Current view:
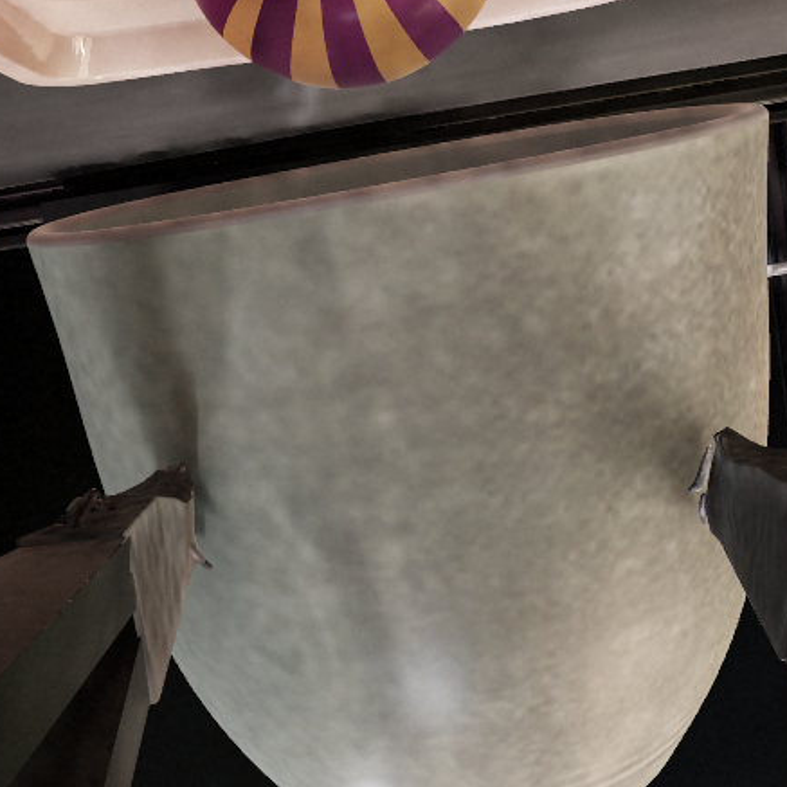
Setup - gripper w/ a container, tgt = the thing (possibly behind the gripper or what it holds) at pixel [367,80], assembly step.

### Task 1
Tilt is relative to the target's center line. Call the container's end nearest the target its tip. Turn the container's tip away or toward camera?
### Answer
away

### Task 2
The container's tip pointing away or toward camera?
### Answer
toward

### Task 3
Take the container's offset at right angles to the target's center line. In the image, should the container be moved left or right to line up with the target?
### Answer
Left

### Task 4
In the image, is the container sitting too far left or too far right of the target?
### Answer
Right
